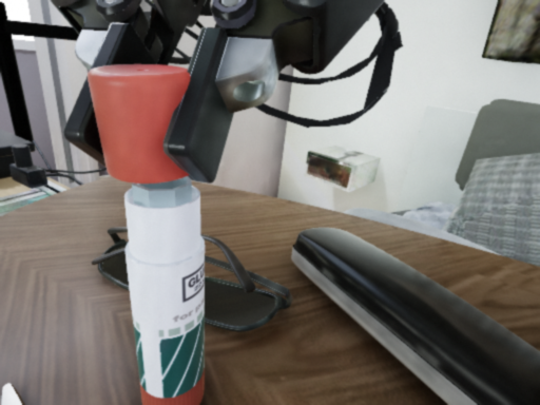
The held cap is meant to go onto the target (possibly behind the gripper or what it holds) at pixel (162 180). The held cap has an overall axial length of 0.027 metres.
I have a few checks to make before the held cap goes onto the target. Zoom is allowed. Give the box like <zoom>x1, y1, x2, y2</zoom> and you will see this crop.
<zoom>20, 20, 250, 250</zoom>
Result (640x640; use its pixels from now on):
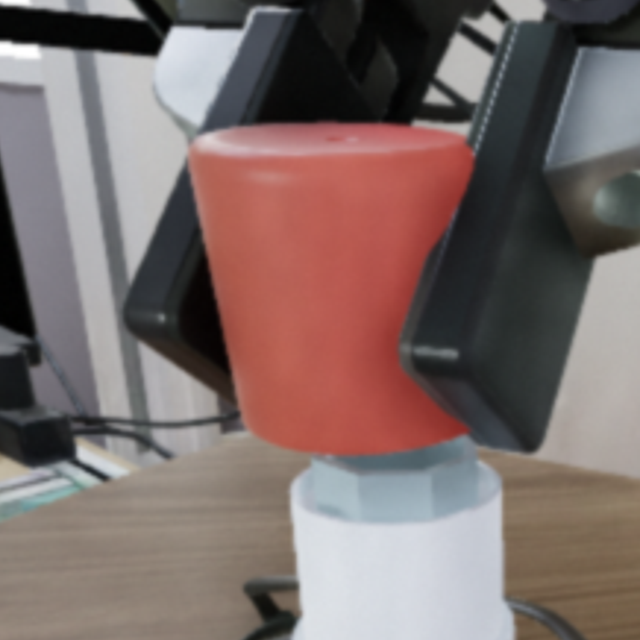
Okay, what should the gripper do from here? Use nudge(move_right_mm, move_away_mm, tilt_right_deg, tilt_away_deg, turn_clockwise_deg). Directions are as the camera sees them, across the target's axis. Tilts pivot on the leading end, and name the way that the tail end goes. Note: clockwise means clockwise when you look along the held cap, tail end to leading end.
nudge(1.7, 4.3, 4, 4, 0)
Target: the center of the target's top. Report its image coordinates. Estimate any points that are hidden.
(397, 446)
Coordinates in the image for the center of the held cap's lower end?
(378, 403)
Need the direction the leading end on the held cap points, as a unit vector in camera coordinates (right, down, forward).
[-0.04, 0.88, 0.48]
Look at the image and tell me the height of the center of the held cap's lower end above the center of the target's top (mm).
6.5 mm
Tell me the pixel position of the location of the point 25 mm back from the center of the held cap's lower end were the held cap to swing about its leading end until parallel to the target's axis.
(362, 153)
